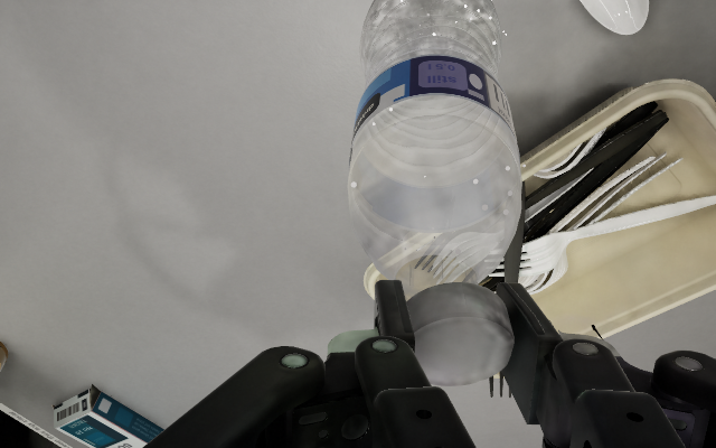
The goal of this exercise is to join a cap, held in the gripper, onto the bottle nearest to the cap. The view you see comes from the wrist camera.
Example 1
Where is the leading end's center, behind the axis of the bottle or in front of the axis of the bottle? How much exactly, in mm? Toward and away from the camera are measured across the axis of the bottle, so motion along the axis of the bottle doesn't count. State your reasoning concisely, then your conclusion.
Leading end at (451, 318), bottle at (436, 307)
Gap along the axis ≈ 9.5 mm
Pushed straight on, it lands at (450, 291)
Its miss has a component of 15.3 px toward the viewer
Scale that way ≈ 2.33 px/mm
Offset = 15.3 / 2.33 = 6.6 mm
So: in front, 6.6 mm

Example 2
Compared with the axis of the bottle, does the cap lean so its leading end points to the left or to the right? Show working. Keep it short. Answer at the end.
Leading end at (451, 318)
10 mm back along its center line: (456, 348)
If it were straight, that would be at (452, 348)
The difference has a component of 3.7 px to the right
At about 3.94 px/mm, that's 3.7 / 3.94 = 0.9 mm
Its back end leans asin(0.9 / 10) = 5° that way, so its leading end points to the left
So: left
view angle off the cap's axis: 51 degrees
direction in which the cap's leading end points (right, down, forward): [-0.02, -0.66, 0.75]
